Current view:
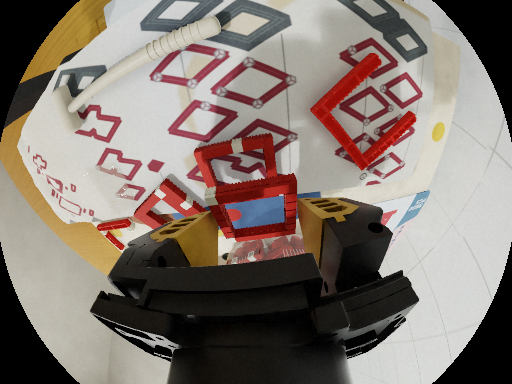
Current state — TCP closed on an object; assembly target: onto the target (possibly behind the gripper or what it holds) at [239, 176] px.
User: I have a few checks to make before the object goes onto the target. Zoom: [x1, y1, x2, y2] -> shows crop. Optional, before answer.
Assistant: [110, 120, 300, 310]
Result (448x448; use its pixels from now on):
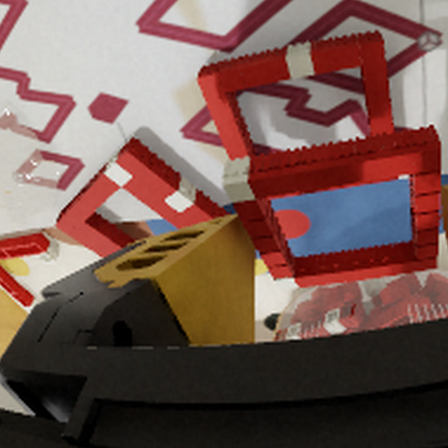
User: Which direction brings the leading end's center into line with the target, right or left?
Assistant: left
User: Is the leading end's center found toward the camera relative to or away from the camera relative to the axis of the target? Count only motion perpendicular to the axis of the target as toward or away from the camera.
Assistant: away
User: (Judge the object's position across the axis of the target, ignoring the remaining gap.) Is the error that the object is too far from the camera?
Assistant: Yes
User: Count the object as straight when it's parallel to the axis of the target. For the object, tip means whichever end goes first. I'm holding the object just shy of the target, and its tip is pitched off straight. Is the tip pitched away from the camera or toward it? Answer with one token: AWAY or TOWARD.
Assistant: TOWARD
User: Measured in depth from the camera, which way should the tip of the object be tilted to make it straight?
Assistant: Away from the camera
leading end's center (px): [343, 212]
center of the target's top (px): [305, 132]
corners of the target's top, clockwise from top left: [193, 78], [383, 40], [400, 179], [248, 203]
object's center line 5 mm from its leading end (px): [344, 225]
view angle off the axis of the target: 37°
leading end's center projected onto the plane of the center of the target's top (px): [340, 165]
